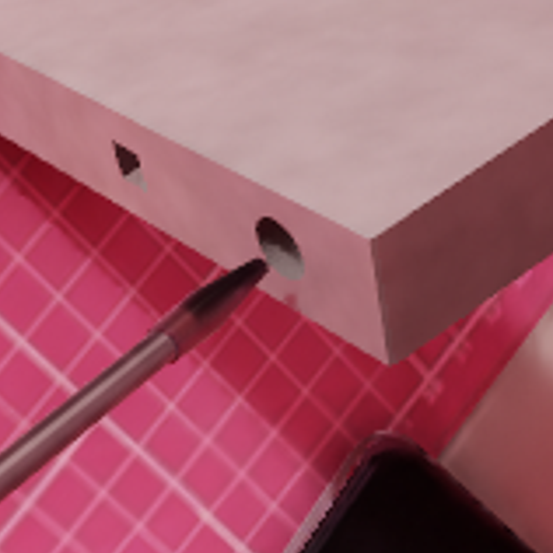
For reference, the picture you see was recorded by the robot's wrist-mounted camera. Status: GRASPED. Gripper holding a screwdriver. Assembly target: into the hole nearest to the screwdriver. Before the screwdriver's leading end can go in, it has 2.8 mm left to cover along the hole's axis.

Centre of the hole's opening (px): (279, 249)
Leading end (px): (260, 266)
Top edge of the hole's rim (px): (259, 218)
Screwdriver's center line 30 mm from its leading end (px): (71, 421)
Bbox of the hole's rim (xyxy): [255, 217, 304, 281]
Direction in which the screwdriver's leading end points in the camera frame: [0.63, -0.51, 0.58]
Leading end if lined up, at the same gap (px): (258, 263)
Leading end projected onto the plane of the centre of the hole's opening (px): (281, 252)
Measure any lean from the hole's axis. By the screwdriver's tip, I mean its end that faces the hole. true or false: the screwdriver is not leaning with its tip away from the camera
false
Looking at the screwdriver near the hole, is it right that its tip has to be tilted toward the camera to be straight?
Yes
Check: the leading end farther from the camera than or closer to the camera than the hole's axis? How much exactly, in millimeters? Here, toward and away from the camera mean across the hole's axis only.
Farther, 0.2 mm
